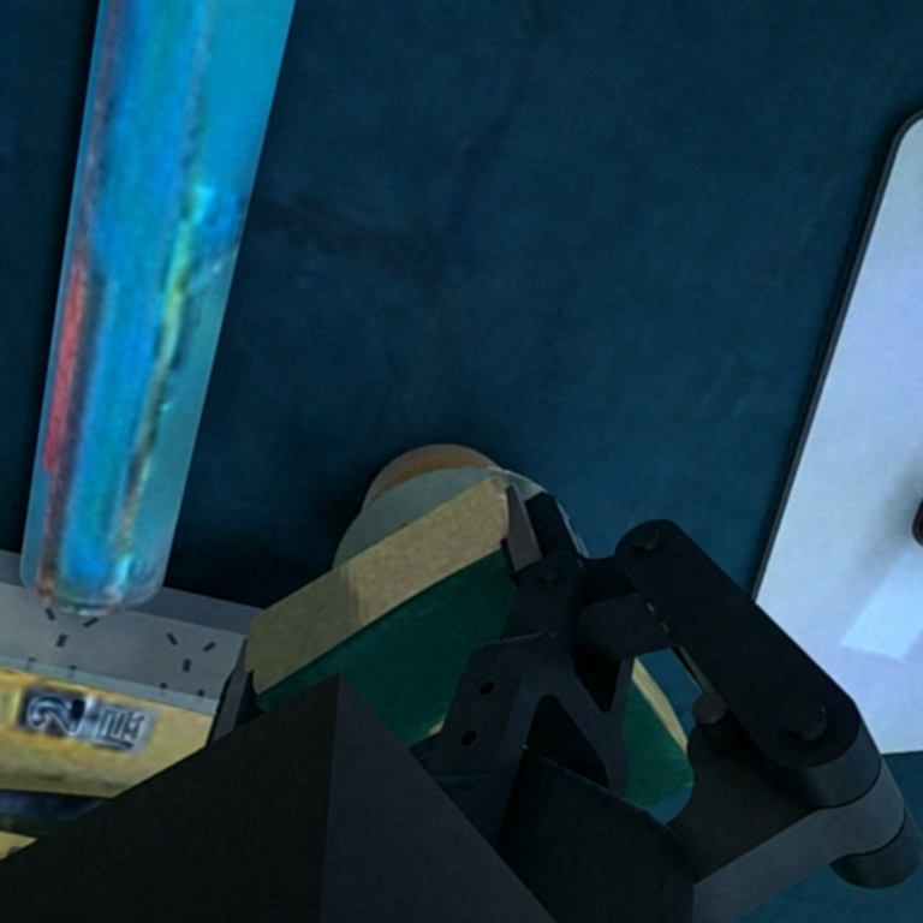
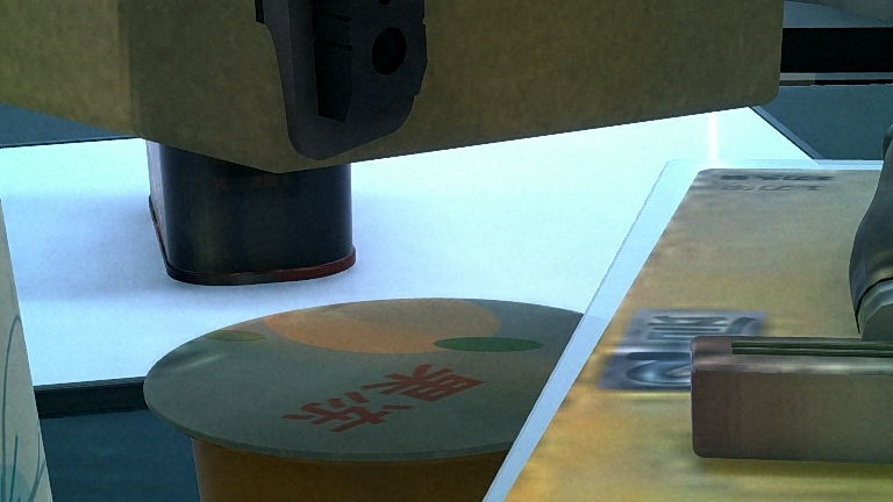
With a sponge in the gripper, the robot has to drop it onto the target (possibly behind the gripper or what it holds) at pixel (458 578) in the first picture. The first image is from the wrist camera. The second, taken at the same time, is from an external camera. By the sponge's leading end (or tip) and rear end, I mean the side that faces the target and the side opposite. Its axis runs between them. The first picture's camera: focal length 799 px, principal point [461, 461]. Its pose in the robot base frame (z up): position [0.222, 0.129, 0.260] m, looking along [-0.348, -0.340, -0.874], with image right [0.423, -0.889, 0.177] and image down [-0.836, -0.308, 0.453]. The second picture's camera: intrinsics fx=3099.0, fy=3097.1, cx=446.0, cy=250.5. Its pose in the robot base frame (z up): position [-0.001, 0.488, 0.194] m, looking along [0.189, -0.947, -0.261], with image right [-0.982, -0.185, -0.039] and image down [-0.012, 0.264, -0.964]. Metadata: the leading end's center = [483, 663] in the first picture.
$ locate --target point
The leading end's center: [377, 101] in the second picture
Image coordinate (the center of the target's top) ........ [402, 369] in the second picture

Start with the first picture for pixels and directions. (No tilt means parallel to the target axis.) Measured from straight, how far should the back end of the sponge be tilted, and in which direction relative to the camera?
6°, toward the camera
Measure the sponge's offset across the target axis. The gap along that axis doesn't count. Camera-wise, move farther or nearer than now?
Farther
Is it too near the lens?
Yes
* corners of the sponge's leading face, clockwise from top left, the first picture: [248, 616], [492, 465], [668, 700], [476, 805]
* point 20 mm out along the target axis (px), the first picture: [469, 616]
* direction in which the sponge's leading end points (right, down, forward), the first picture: [-0.20, -0.54, 0.82]
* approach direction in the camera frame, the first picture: [-0.18, -0.45, 0.87]
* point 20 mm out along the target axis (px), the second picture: [397, 247]
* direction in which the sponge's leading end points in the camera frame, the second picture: [-0.06, 0.97, 0.21]
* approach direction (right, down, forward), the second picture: [0.04, 0.96, 0.26]
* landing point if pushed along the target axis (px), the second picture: [390, 372]
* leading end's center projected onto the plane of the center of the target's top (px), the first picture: [456, 572]
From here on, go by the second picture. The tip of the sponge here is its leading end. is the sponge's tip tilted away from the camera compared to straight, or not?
no
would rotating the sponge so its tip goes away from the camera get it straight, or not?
yes
